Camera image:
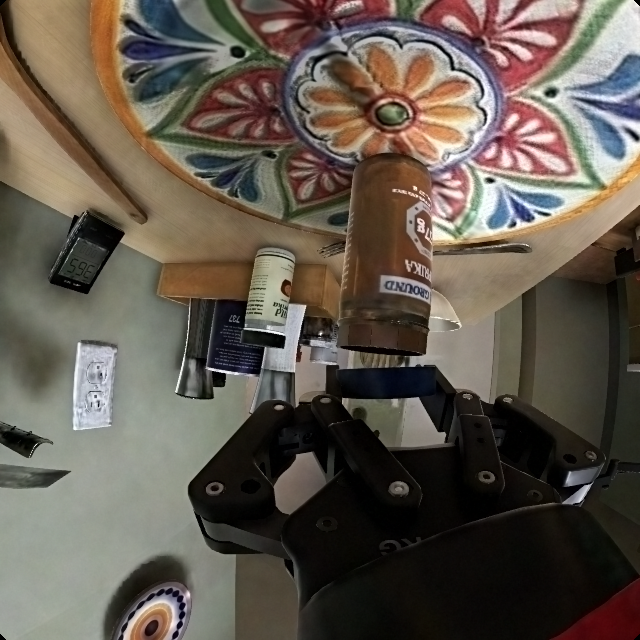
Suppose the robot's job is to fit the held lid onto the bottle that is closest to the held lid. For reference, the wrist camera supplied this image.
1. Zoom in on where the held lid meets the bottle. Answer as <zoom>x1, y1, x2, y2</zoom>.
<zoom>320, 290, 500, 470</zoom>
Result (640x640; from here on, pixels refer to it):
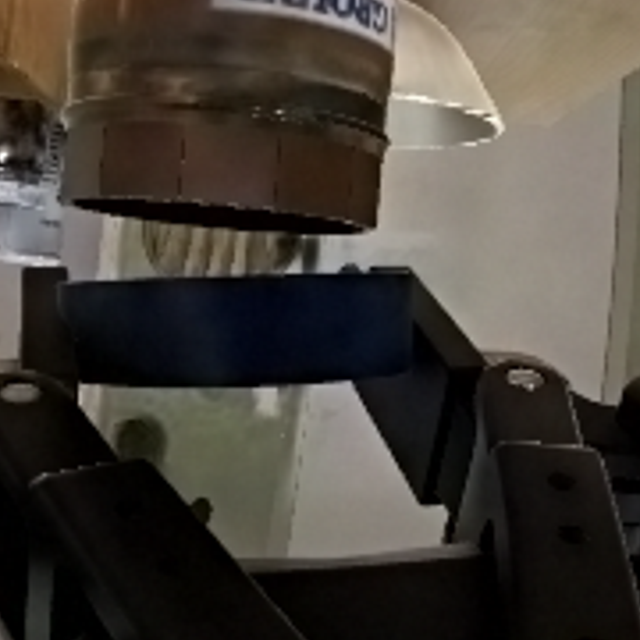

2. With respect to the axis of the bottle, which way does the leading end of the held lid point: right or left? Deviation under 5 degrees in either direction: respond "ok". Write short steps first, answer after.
Leading end at (234, 280)
10 mm back along its center line: (236, 350)
If it were straight, that would be at (227, 349)
The difference has a component of 8.9 px right
At about 7.01 px/mm, that's 8.9 / 7.01 = 1.3 mm
Its tail end leans asin(1.3 / 10) = 7° that way, so its leading end points left
So: Left

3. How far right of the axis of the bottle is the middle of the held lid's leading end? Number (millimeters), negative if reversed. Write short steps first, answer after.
Leading end at (234, 280), bottle at (216, 219)
Gap along the axis ≈ 8.0 mm
Pushed straight on, it lands at (240, 223)
Its miss has a component of 25.0 px right
Scale that way ≈ 7.05 px/mm
Offset = 25.0 / 7.05 = 3.5 mm
So: 3.5
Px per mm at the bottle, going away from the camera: 0.4
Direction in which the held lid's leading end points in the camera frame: [0.00, -0.98, 0.18]
